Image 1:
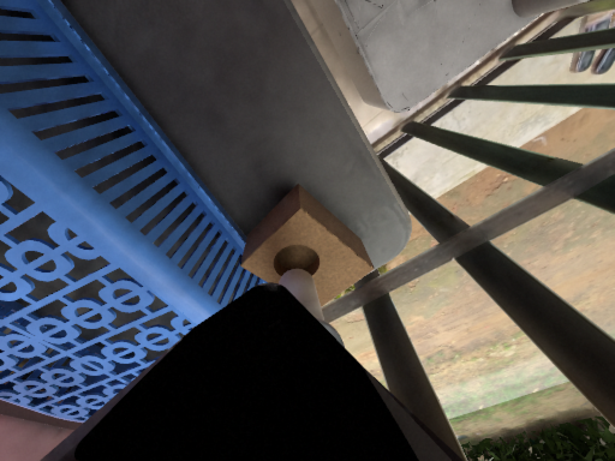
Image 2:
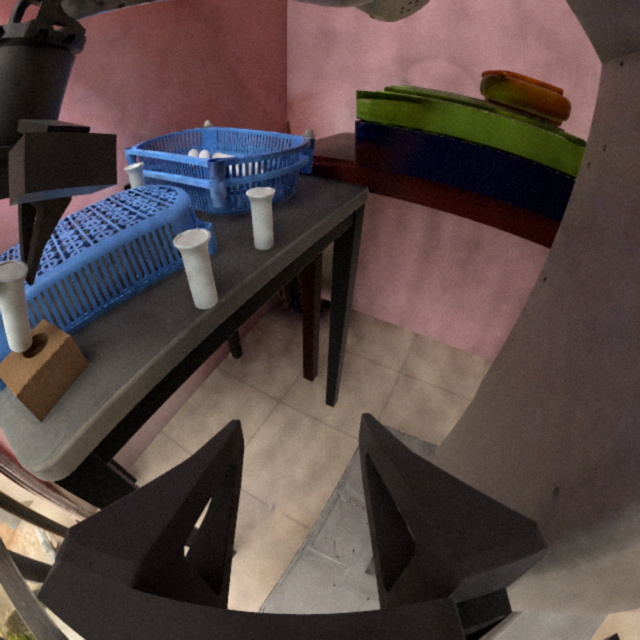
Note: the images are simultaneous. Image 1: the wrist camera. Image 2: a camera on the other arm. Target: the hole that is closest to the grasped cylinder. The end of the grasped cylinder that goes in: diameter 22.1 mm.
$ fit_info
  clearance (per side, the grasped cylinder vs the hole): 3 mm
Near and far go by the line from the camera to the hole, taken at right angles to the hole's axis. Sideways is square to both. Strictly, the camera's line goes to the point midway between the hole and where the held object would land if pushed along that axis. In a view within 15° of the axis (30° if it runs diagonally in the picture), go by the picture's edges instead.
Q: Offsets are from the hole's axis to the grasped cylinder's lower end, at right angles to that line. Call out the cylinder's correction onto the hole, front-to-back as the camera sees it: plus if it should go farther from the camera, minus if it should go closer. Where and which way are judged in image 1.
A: -12.5 mm

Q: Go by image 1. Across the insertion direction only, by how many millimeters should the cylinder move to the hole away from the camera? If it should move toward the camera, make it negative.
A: -12.5 mm

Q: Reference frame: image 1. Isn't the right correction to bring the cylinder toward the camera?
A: Yes

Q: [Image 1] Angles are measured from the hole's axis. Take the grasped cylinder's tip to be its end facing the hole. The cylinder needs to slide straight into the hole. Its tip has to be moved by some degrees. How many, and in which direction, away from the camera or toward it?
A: 24 degrees, toward the camera.

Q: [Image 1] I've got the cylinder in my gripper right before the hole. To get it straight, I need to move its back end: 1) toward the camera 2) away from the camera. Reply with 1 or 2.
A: 2

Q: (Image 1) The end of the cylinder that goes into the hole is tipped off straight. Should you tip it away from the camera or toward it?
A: toward
